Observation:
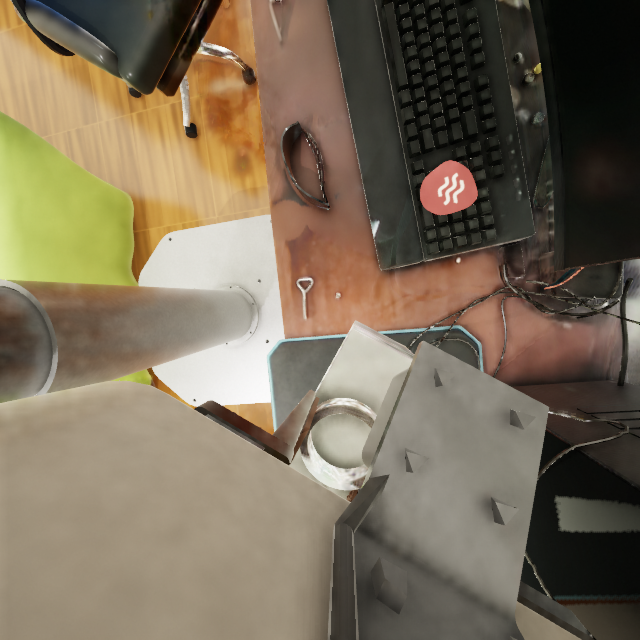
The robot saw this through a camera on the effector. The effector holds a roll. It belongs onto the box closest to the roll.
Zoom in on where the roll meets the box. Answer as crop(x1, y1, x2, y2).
crop(180, 220, 570, 610)
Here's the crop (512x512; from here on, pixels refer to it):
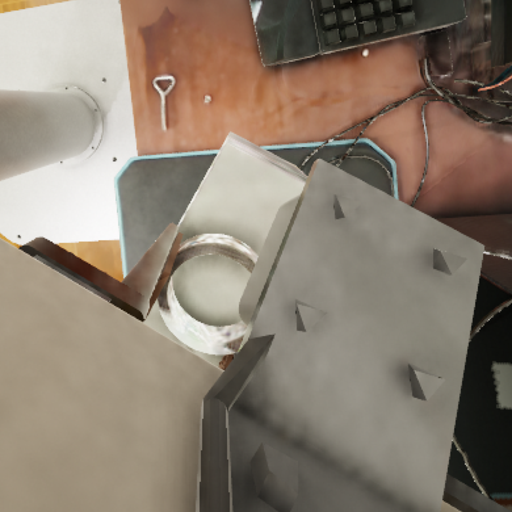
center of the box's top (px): [218, 266]
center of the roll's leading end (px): [215, 285]
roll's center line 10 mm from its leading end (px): [213, 298]
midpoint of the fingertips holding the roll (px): [216, 285]
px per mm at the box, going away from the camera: 2.3
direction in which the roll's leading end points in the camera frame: [0.15, -0.10, 0.98]
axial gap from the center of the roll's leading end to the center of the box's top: 3.6 mm
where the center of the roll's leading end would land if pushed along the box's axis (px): [216, 281]
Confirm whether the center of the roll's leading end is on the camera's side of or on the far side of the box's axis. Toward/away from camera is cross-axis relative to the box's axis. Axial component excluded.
far side
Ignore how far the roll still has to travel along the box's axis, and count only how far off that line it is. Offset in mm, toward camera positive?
-6.3 mm
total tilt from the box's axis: 1°
